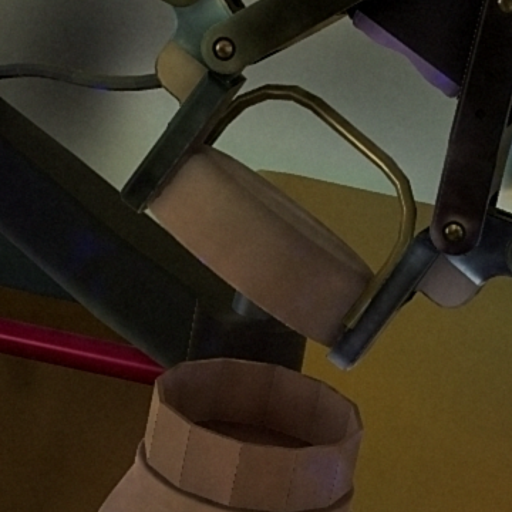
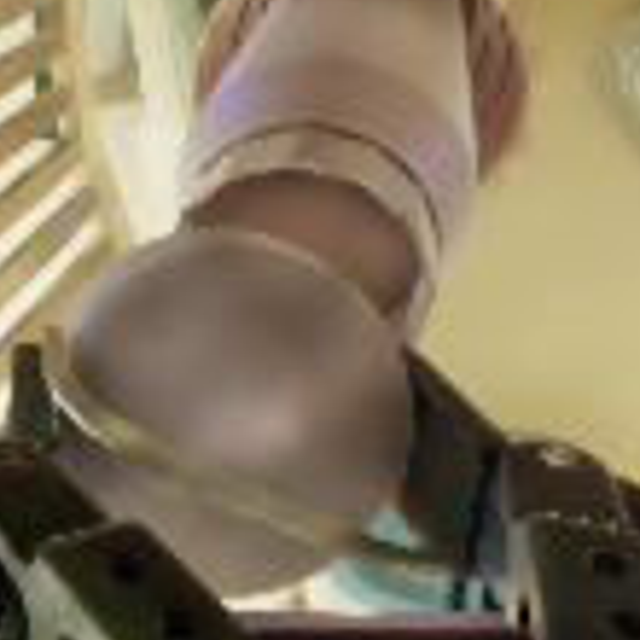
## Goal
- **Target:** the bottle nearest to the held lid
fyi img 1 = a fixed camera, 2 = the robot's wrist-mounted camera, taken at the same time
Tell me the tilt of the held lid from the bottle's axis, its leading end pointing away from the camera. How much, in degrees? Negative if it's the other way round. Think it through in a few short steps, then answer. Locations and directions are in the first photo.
If it were straight, the held lid would be seen about 69° from end-on
It's seen about 83° from end-on
Its rear end leans 83 - 69 = 14° further from the camera, so its leading end points nearer to the camera
=> -14
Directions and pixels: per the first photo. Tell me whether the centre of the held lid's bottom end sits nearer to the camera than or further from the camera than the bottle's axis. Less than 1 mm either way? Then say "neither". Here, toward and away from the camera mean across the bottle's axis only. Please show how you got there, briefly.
The first photo: leading end at (241, 274), bottle at (259, 403)
The second photo: leading end at (208, 390), bottle at (293, 280)
Let g be the gap along the axis, d the offset away from the first photo's camera, and s the offset to the right in the first photo
s ≈ -10.7 mm
In the first photo it looks 30.1 mm out along the axis: 0.92 g + 0.4 d = 30.1
In the second photo it looks 23.1 mm out along the axis: 0.51 g - 0.81 d - 0.28 s = 23.1
Solving: g = 34.2 mm, d = -3.3 mm
=> Nearer
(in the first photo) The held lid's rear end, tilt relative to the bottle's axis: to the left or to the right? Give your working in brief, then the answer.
Leading end at (241, 274)
30 mm back along its center line: (316, 178)
If it were straight, that would be at (264, 161)
The difference has a component of 54.4 px to the right
At about 4.12 px/mm, that's 54.4 / 4.12 = 13.2 mm
Its rear end leans asin(13.2 / 30) = 26° that way, so its leading end points to the left
=> Right
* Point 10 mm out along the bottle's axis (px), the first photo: (267, 367)
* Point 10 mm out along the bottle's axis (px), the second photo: (286, 305)
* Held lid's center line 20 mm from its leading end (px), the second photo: (235, 437)
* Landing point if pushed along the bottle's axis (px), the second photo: (243, 294)
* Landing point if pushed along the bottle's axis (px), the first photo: (216, 400)
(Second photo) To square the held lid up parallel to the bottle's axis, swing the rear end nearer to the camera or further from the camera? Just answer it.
Further
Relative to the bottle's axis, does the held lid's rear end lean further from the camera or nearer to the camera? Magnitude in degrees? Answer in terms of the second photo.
Nearer, 22°
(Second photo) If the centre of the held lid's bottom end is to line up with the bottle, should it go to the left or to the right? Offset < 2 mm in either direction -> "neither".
Right
